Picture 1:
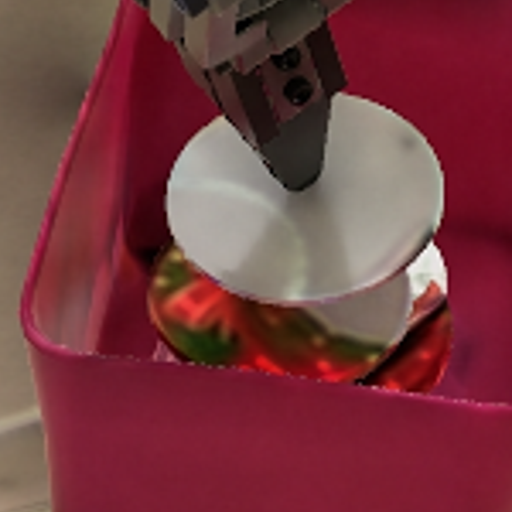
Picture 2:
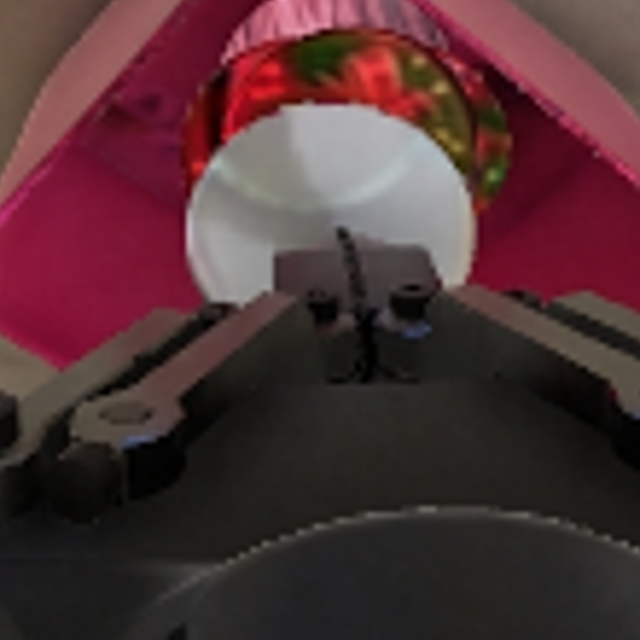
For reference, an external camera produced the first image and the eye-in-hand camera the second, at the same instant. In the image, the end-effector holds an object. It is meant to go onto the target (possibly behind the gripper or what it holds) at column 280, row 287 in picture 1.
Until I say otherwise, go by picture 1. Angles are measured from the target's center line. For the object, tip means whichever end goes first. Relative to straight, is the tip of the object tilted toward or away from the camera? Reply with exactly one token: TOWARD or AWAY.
AWAY

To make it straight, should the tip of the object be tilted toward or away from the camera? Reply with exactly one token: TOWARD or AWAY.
TOWARD

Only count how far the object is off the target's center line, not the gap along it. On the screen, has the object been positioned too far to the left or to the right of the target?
It has been positioned too far to the right.

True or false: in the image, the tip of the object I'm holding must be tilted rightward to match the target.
False

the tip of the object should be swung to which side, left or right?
left

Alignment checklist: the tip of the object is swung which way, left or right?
right

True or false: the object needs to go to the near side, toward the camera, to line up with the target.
False

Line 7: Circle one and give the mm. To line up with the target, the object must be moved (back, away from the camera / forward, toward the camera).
Back, away from the camera, 5.7 mm
